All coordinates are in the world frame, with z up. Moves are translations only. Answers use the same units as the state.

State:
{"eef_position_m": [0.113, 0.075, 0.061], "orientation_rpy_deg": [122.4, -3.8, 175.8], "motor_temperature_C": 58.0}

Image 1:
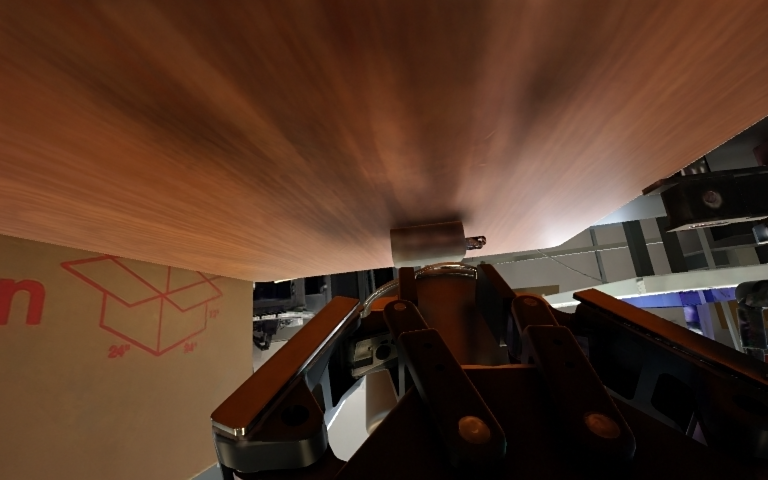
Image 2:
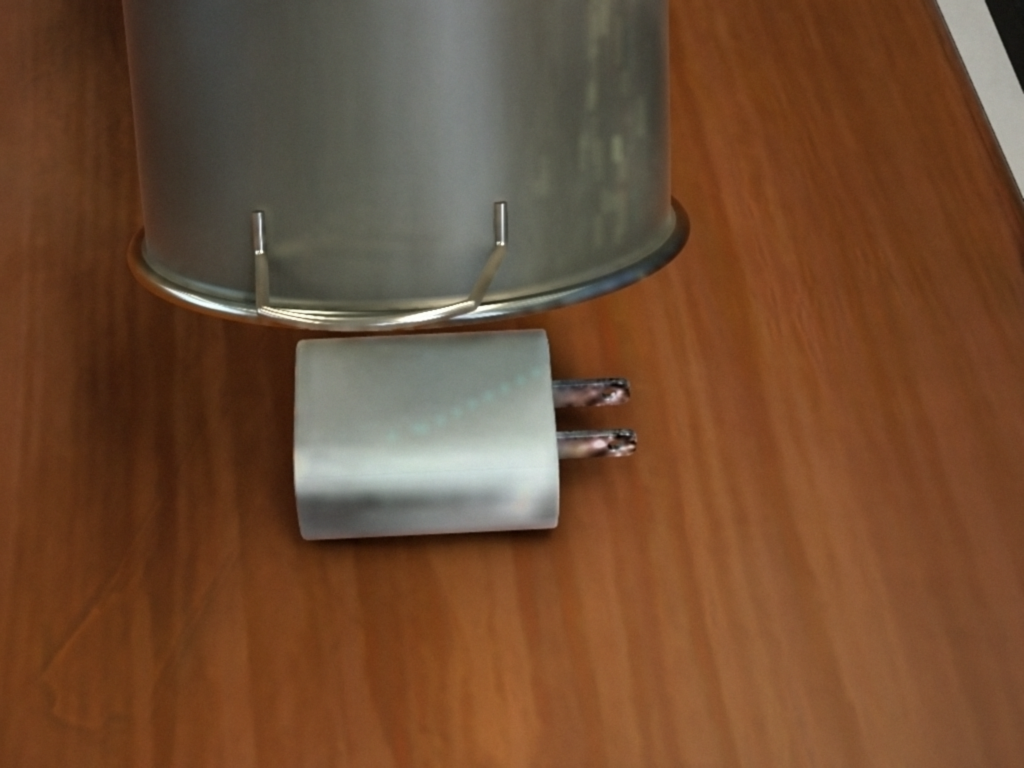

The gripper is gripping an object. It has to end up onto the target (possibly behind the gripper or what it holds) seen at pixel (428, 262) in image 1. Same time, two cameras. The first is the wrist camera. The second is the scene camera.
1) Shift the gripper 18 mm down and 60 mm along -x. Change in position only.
[-0.060, 0.000, -0.018]
